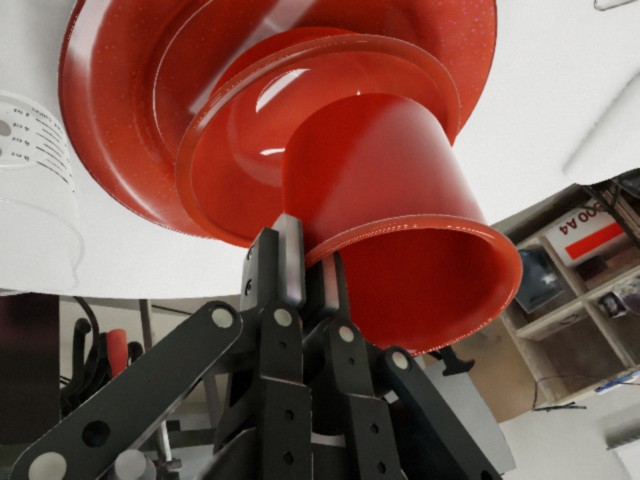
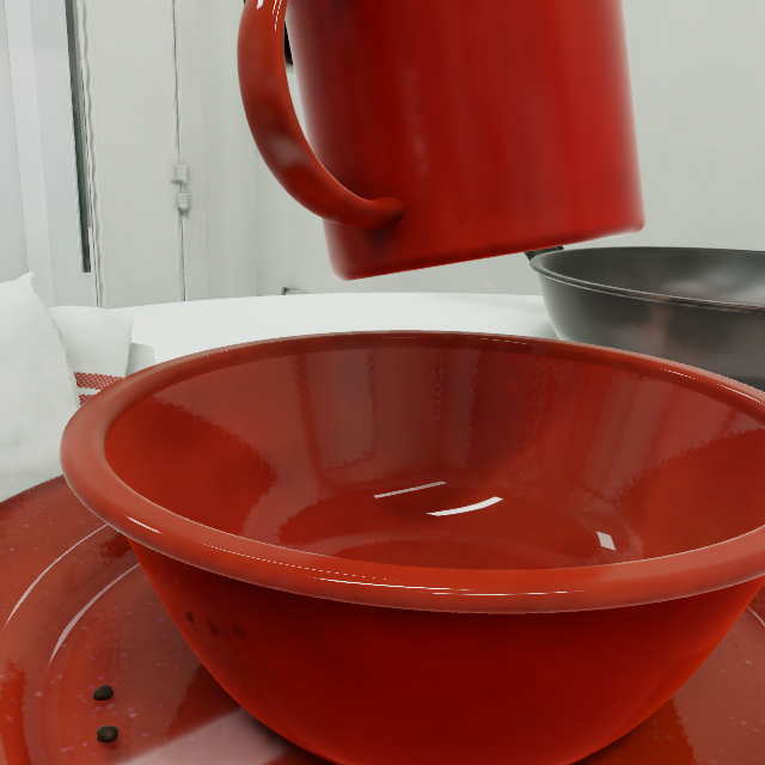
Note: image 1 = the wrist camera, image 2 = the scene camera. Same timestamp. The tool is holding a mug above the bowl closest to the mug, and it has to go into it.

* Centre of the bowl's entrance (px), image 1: [323, 169]
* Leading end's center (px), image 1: [363, 163]
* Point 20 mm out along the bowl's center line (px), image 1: [334, 195]
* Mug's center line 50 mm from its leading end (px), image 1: [382, 241]
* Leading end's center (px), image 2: [486, 258]
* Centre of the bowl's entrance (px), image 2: [444, 408]
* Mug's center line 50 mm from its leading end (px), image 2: [457, 58]
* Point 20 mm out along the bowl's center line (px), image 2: [448, 323]
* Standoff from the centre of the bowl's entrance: 30.5 mm
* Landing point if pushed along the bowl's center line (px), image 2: [478, 372]
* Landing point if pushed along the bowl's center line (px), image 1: [343, 121]
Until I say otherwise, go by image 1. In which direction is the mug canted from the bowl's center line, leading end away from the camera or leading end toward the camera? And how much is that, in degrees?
Away, 11°
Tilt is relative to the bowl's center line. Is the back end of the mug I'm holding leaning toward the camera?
Yes.
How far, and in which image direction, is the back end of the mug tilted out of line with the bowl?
8° to the left
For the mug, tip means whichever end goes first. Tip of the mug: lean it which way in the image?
Left
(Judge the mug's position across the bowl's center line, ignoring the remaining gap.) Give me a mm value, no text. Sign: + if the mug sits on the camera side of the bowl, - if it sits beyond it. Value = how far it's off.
28.7
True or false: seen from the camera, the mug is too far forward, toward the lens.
True
